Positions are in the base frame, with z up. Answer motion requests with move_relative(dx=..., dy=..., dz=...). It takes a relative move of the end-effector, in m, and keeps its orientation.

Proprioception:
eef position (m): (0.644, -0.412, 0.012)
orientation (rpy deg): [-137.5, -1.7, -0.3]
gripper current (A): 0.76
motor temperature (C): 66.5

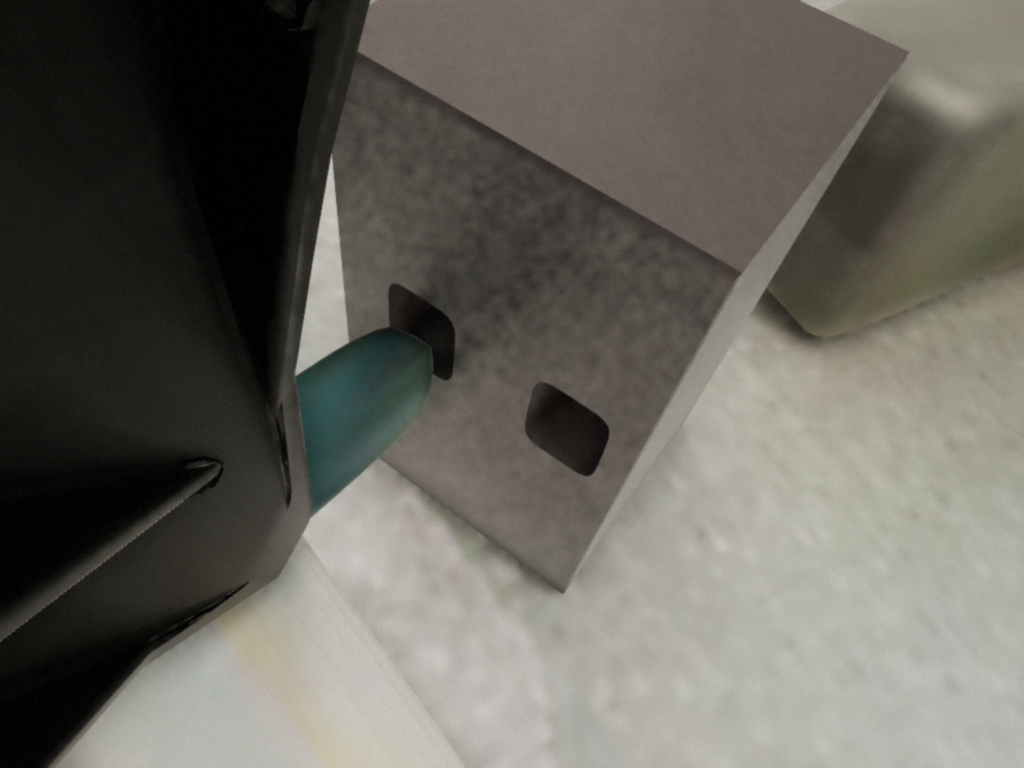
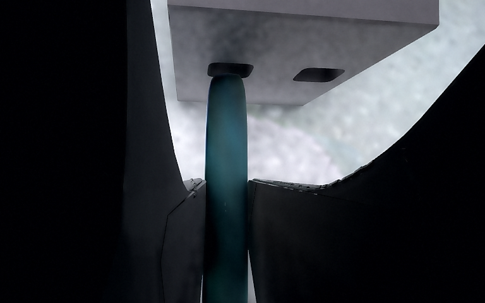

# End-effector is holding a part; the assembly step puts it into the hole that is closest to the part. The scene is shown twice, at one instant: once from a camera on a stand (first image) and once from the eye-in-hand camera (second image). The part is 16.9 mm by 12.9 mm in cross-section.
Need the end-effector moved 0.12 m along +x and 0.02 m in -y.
move_relative(dx=0.120, dy=-0.020, dz=0.000)

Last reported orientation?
[-137.5, -1.7, -0.3]
